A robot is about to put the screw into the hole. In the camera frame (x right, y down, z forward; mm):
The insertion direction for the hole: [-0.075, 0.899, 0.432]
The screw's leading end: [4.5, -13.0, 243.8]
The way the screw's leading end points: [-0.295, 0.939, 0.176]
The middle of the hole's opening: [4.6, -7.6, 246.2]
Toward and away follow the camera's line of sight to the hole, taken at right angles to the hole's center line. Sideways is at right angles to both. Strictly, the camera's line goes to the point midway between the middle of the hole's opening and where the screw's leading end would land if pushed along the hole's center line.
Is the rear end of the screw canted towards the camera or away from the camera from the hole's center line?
away
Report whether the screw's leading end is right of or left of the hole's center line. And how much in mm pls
left, 0.6 mm
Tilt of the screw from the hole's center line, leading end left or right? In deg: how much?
left, 12 degrees
